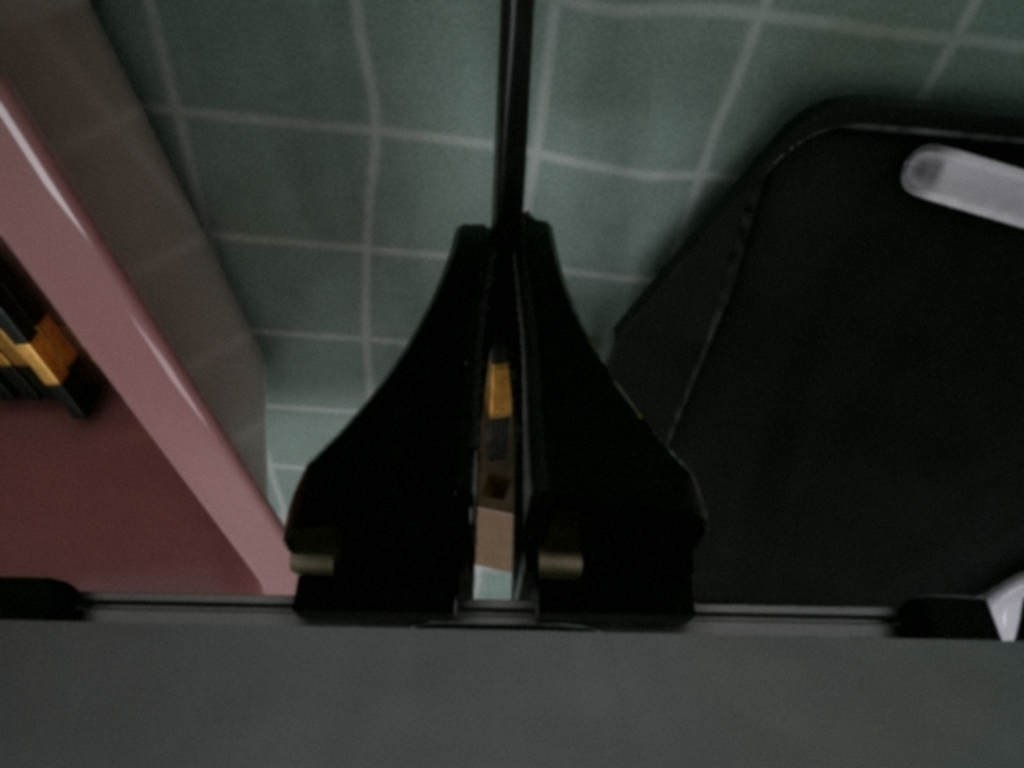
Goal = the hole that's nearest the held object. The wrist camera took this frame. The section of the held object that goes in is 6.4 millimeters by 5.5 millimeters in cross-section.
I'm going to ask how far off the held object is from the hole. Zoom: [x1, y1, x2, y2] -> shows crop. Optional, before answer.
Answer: [430, 370, 590, 530]
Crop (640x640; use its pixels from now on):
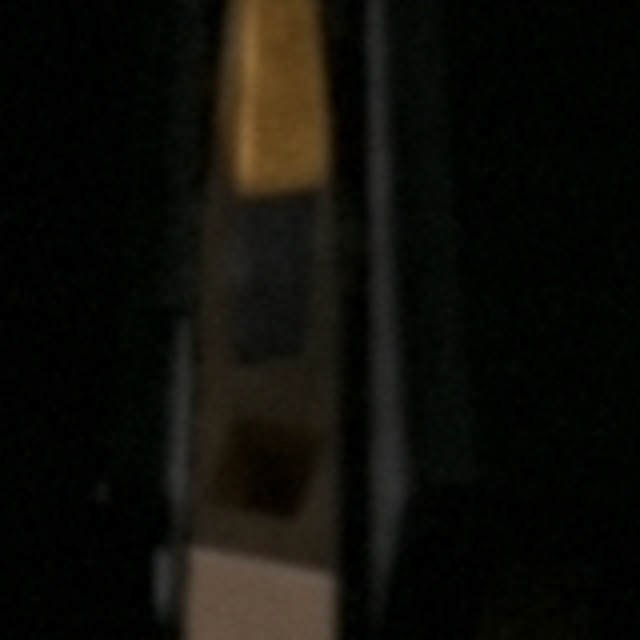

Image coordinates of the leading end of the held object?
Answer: (262, 332)

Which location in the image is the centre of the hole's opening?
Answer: (265, 466)

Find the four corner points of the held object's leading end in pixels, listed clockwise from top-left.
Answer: (211, 302), (291, 289), (313, 363), (231, 376)

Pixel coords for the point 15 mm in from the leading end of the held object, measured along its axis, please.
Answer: (269, 182)

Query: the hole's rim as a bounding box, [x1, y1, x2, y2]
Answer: [201, 412, 328, 522]

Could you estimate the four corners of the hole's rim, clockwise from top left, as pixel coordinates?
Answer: (234, 412), (328, 430), (297, 522), (201, 504)

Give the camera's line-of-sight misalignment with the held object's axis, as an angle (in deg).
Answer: 39

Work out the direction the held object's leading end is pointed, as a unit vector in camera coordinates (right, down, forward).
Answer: [-0.05, 0.70, 0.71]

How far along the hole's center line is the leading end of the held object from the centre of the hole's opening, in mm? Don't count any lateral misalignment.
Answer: 8.0 mm

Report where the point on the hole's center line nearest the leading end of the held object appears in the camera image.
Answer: (254, 396)

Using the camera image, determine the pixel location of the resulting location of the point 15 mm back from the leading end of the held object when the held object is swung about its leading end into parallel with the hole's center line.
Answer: (239, 187)

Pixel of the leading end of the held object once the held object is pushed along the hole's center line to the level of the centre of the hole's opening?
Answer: (273, 403)

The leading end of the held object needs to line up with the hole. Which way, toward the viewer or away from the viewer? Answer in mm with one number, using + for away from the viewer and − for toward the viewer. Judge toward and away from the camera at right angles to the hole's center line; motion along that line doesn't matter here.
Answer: -5.1

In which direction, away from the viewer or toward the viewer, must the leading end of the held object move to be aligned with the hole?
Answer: Toward

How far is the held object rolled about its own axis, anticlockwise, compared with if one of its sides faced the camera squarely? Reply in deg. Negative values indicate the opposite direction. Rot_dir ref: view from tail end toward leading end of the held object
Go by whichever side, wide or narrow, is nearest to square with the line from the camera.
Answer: 15

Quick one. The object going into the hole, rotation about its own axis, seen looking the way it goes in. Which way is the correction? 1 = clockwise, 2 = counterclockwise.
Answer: 1

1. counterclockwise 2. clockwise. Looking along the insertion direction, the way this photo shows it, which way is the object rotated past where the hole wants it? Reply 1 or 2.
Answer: 1

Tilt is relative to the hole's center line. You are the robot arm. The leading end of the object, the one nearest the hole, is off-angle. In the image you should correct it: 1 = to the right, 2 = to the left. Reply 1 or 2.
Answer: 1

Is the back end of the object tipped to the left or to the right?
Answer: right

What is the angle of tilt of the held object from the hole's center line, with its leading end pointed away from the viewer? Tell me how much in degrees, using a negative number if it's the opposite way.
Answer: 0
